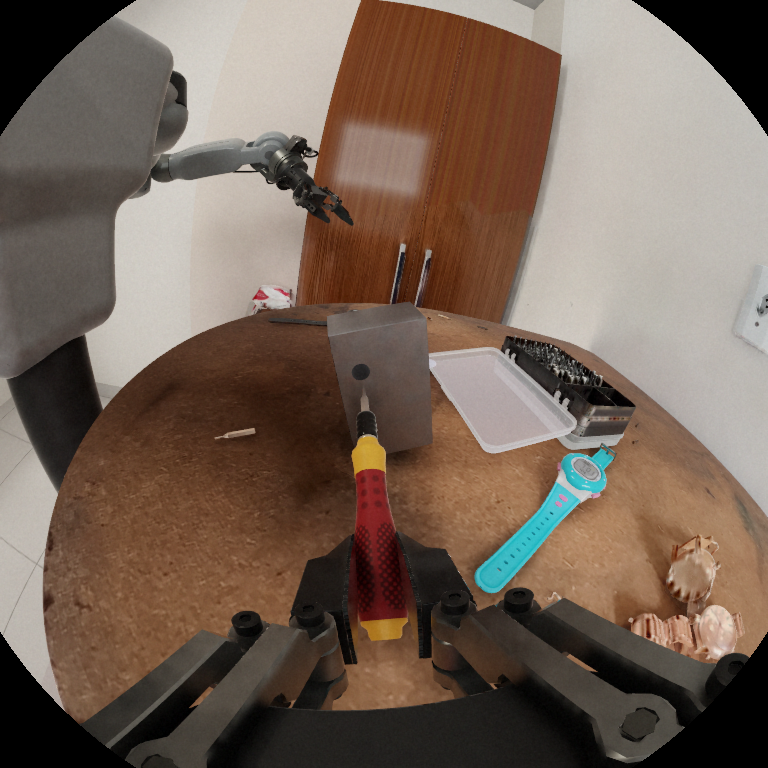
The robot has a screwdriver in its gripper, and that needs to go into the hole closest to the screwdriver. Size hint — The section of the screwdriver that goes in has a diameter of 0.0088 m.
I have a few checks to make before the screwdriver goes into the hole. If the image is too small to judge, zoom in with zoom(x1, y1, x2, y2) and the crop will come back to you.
zoom(310, 350, 420, 460)
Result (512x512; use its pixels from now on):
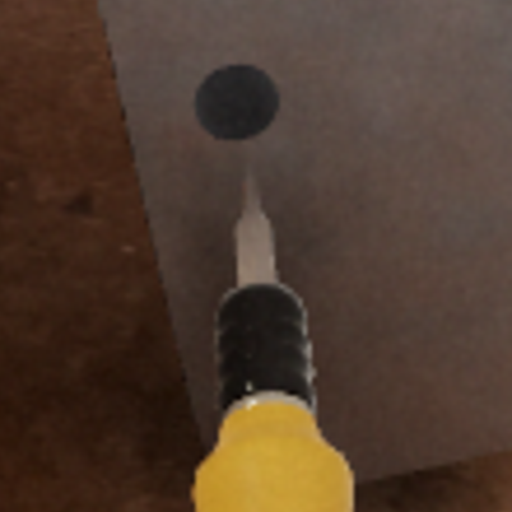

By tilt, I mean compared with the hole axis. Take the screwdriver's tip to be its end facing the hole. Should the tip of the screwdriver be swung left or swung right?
It should be swung left.

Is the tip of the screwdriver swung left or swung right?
It's swung right.
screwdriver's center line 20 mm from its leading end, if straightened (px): x=273, y=268
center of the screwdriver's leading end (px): x=249, y=174
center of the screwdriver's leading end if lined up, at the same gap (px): x=238, y=109
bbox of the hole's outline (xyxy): [193, 64, 278, 140]
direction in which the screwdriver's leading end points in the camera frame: [-0.10, -0.70, 0.70]

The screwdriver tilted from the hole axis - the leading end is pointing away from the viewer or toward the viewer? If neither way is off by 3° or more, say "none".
toward

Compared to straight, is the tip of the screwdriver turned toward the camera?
Yes
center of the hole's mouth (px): x=236, y=103

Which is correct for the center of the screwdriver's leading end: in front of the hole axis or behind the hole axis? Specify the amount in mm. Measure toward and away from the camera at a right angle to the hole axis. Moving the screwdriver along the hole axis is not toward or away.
8.8 mm behind

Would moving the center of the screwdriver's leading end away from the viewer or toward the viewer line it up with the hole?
toward
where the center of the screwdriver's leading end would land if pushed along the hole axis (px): x=248, y=167
